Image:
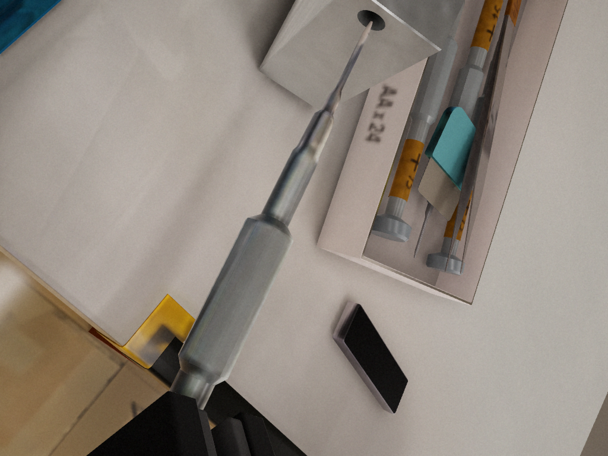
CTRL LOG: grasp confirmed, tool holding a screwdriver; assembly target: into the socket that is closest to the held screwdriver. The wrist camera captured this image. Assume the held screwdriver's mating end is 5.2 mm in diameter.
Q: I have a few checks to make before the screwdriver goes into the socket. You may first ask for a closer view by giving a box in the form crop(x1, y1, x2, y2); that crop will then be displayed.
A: crop(270, 0, 450, 180)
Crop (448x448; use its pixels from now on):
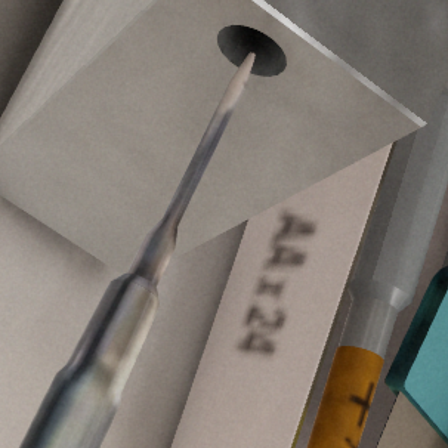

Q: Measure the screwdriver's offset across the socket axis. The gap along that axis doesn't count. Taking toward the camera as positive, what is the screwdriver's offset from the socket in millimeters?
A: 1.8 mm

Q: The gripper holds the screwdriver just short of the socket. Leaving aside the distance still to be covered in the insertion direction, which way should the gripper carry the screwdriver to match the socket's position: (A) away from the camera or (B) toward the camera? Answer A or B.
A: A

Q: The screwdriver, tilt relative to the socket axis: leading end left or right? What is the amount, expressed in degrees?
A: 0 deg

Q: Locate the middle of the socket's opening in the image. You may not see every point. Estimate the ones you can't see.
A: (251, 51)

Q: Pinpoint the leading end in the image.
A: (252, 54)

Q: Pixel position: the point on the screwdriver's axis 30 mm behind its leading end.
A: (118, 328)

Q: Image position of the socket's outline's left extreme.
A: (217, 33)

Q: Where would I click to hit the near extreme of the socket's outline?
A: (261, 31)

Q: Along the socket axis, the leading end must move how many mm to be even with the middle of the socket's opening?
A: 1.4 mm

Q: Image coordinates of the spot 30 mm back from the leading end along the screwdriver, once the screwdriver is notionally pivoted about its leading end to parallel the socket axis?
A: (116, 327)

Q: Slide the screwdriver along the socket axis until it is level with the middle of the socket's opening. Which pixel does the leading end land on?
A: (258, 42)
